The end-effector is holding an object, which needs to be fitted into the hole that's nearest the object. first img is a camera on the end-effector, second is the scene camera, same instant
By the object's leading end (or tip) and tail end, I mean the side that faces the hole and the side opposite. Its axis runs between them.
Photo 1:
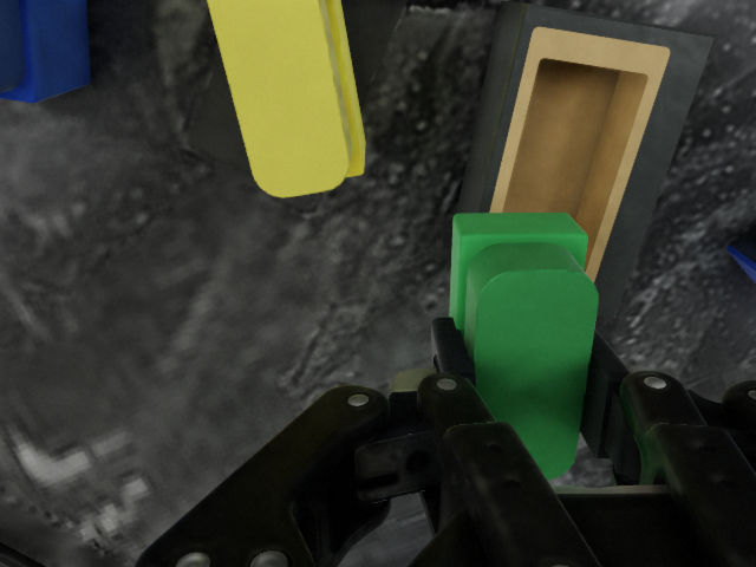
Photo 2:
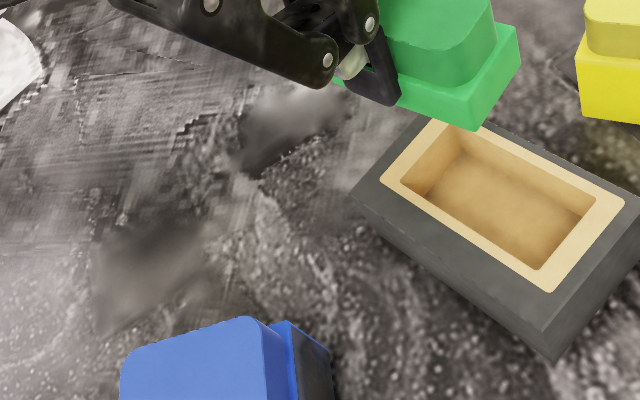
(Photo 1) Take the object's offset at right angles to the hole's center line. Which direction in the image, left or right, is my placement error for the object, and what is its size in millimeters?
Left, 20.8 mm
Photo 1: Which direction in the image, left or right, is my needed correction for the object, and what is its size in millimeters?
Right, 20.8 mm
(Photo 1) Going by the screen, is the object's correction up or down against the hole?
The correction is up on the screen.
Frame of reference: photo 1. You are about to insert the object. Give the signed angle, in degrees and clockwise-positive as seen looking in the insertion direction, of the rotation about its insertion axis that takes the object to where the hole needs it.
+9°
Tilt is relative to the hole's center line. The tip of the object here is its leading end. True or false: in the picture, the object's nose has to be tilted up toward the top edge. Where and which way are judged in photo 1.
True
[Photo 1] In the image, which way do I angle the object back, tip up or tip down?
Tip up
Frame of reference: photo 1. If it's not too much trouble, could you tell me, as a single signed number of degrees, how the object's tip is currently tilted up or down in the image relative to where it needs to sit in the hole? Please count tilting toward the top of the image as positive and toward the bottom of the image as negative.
-2°
